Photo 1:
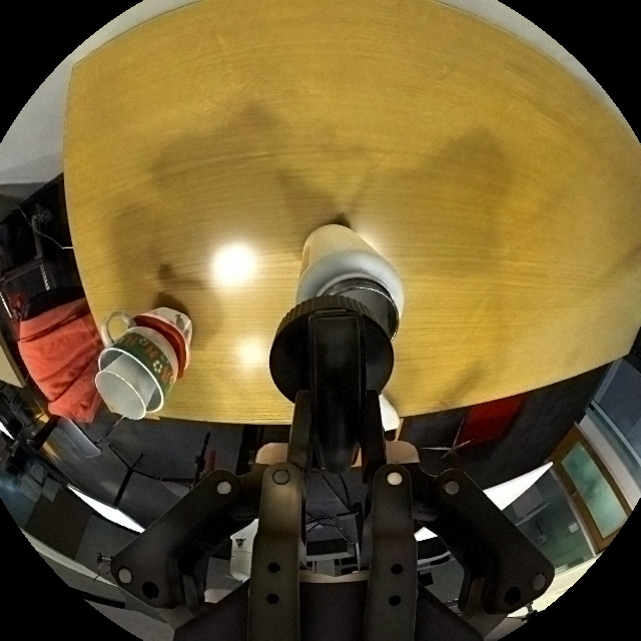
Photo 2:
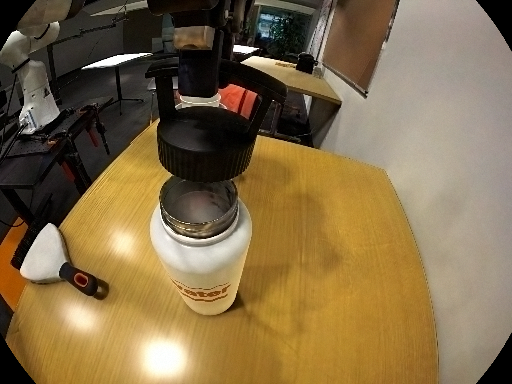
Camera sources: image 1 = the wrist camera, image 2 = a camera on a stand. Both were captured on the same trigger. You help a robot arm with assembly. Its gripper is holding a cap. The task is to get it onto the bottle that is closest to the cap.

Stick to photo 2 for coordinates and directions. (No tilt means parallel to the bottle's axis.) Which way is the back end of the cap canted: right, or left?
It's canted right.
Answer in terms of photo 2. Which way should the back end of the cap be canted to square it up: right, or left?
It should be canted left.
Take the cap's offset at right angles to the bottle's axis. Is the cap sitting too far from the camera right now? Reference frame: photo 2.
Yes
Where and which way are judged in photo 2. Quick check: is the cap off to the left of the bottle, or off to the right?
It's off to the right.
